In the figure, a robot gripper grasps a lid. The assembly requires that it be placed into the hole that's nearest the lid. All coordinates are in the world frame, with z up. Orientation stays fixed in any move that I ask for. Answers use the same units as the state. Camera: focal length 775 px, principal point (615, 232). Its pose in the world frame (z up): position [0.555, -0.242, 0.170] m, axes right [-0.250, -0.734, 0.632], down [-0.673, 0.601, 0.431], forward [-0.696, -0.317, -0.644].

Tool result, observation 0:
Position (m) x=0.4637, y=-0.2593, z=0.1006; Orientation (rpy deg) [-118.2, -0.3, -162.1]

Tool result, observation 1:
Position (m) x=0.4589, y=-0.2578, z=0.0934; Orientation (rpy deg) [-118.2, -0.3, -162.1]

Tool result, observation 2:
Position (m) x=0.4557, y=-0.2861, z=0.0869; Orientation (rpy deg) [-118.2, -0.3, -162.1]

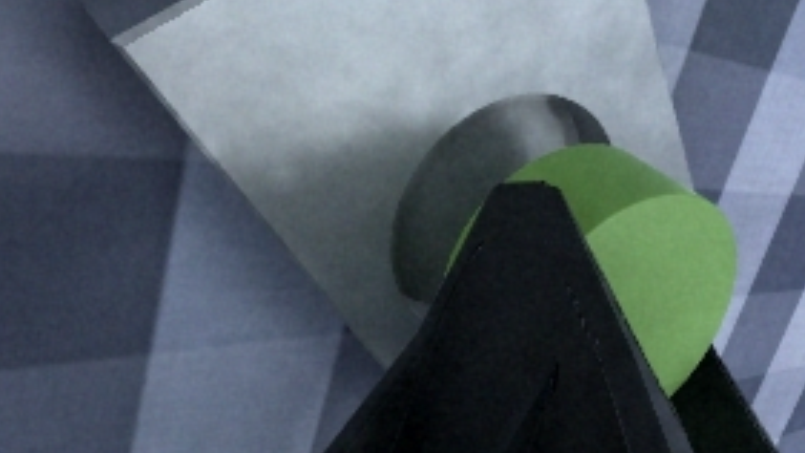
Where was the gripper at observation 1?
x=0.4589, y=-0.2578, z=0.0934
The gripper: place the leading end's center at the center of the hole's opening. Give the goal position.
x=0.4554, y=-0.2880, z=0.0685
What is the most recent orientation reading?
[-118.2, -0.3, -162.1]
